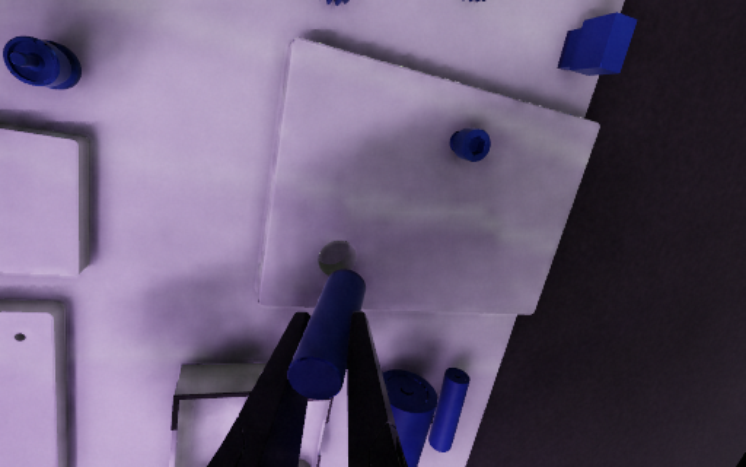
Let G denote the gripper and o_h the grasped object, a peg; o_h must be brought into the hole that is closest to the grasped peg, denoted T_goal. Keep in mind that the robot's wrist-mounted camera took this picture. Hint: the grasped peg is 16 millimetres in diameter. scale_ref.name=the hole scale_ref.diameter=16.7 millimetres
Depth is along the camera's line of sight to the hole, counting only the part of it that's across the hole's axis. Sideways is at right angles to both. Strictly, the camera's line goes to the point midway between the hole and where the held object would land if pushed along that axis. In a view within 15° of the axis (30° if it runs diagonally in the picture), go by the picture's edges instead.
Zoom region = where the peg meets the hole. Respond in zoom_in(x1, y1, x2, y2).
zoom_in(270, 190, 470, 390)
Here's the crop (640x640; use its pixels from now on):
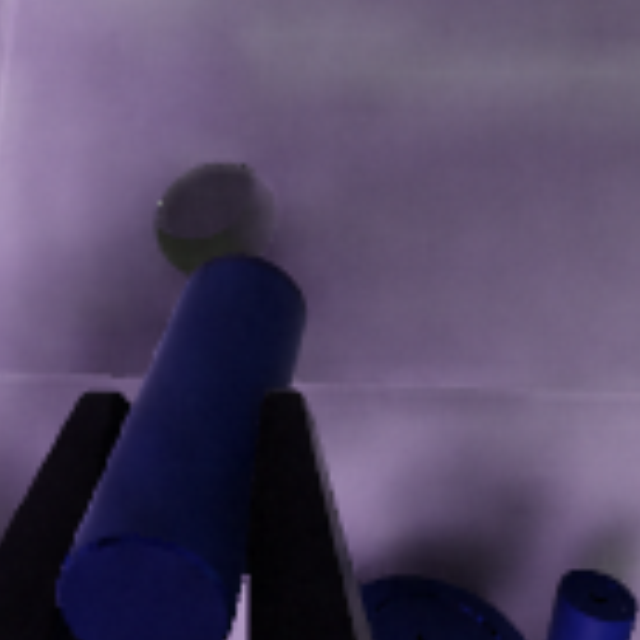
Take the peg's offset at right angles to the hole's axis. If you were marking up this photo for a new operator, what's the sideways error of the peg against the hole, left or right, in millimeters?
Left, 2 mm
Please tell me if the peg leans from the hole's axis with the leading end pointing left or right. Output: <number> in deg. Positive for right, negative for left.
24
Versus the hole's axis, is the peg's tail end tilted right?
No
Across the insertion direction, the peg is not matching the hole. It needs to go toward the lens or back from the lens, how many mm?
Toward the lens, 5 mm.
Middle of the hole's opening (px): [217, 221]
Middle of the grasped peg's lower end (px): [244, 308]
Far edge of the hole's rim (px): [243, 269]
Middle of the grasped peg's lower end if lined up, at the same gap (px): [245, 270]
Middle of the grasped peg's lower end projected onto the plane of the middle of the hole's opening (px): [216, 256]
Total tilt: 25 degrees
